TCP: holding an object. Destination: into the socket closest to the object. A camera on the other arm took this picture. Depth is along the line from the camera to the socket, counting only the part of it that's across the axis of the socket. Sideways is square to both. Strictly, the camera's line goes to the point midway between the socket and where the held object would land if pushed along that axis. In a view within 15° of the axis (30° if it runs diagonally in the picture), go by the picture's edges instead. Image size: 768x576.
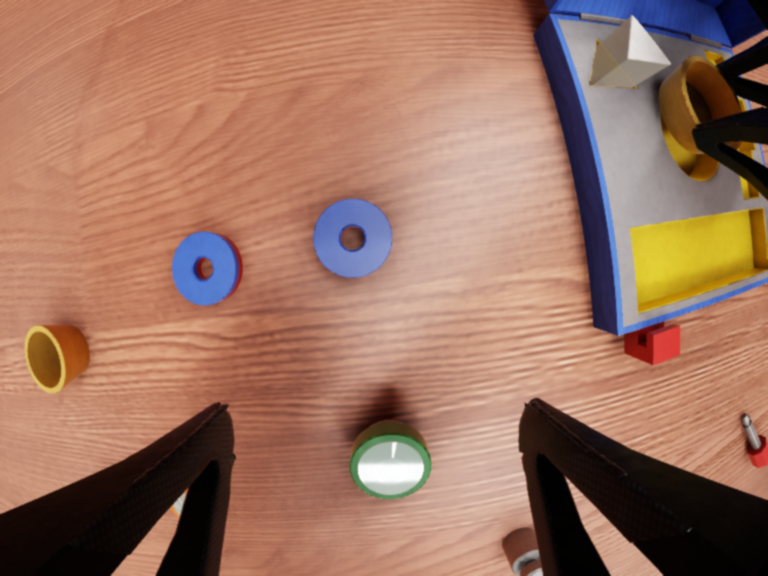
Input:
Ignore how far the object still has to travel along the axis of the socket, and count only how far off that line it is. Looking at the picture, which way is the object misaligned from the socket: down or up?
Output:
Up
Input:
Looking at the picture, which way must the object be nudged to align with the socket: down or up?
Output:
Down
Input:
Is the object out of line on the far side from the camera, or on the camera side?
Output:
On the camera side, 1.9 mm.
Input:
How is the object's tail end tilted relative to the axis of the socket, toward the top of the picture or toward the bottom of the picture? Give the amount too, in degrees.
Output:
up, 1.2°
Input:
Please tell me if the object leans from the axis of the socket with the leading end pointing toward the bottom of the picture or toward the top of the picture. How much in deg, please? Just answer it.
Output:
down, 1.2°
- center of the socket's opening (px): [693, 134]
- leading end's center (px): [687, 114]
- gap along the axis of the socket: 3.1 mm
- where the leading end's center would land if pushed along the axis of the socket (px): [683, 116]
